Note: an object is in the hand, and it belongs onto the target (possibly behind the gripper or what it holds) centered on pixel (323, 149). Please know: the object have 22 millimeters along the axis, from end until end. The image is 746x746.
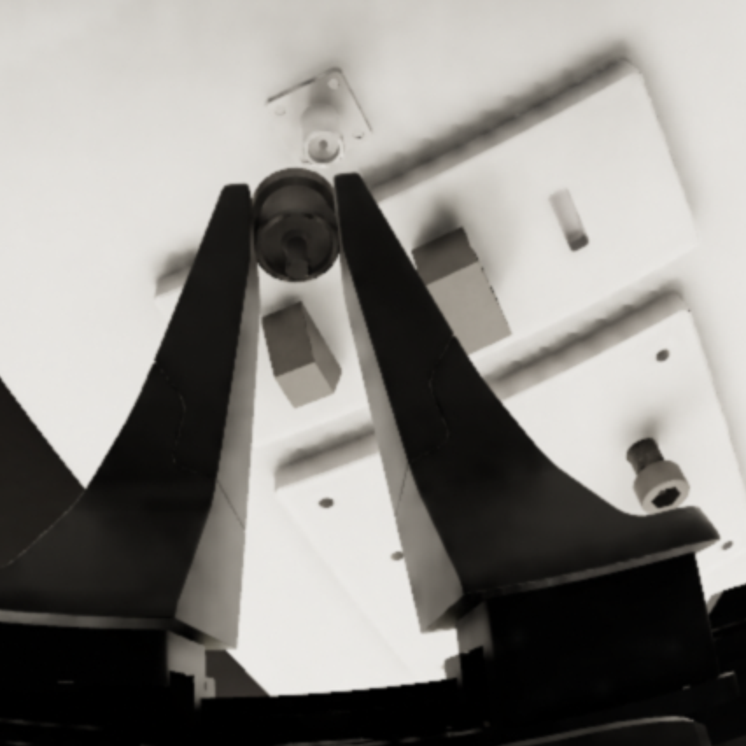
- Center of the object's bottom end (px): (294, 205)
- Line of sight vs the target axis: 23°

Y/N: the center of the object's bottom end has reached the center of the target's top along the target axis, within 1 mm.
No
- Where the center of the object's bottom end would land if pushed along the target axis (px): (290, 150)

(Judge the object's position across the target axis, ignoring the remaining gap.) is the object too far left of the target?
yes

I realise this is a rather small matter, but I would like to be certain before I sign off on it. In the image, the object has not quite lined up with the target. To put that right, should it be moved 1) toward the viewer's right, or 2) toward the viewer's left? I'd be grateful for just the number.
1
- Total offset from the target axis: 6.4 mm
